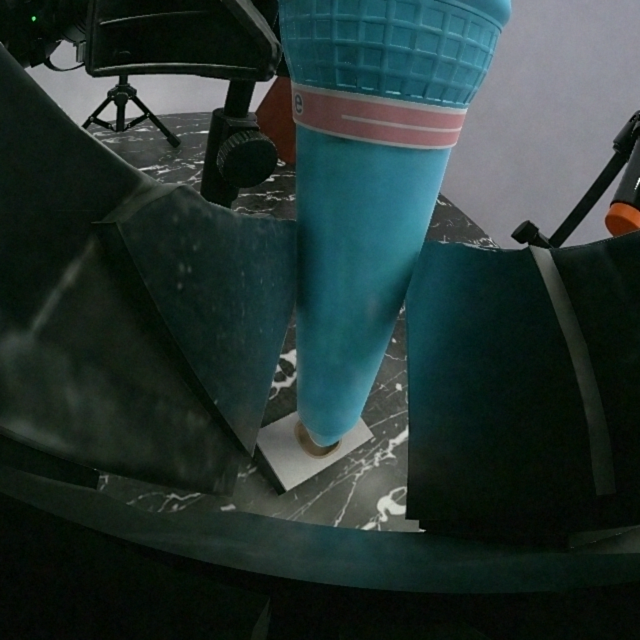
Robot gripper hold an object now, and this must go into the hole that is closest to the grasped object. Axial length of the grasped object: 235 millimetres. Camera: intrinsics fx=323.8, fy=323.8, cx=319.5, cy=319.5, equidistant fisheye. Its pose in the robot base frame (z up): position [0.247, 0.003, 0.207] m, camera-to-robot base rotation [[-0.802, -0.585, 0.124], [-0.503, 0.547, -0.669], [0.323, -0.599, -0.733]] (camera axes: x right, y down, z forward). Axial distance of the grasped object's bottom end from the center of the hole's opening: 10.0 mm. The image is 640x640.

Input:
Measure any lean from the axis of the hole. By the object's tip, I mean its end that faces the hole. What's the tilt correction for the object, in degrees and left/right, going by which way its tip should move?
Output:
15° left
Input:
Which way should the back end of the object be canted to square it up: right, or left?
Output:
It should be canted right.
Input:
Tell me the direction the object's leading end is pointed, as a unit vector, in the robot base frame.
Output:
[-0.25, -0.10, -0.96]
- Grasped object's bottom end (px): (323, 434)
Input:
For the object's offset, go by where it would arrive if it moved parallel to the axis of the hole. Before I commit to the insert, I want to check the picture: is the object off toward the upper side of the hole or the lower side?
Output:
It's off toward the lower side in the picture.
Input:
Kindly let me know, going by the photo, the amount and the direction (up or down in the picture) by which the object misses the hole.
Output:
Down, 2.9 mm
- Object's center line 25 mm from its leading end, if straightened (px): (339, 420)
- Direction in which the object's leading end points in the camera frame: [-0.06, 0.67, 0.74]
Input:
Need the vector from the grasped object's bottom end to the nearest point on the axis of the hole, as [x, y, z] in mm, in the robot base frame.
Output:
[1.5, -2.5, 0.0]
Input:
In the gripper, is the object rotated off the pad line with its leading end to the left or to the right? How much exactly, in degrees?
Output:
1° left
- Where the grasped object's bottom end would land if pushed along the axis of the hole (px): (318, 439)
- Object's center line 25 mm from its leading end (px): (327, 417)
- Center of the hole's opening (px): (318, 435)
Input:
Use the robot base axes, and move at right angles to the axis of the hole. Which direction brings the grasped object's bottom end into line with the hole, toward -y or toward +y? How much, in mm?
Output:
2.5 mm -y
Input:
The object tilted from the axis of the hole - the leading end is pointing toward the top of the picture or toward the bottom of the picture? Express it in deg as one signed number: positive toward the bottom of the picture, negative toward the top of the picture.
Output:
3
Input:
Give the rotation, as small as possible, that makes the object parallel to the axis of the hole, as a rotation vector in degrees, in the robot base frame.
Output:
[6, -14, 0]
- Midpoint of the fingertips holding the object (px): (359, 223)
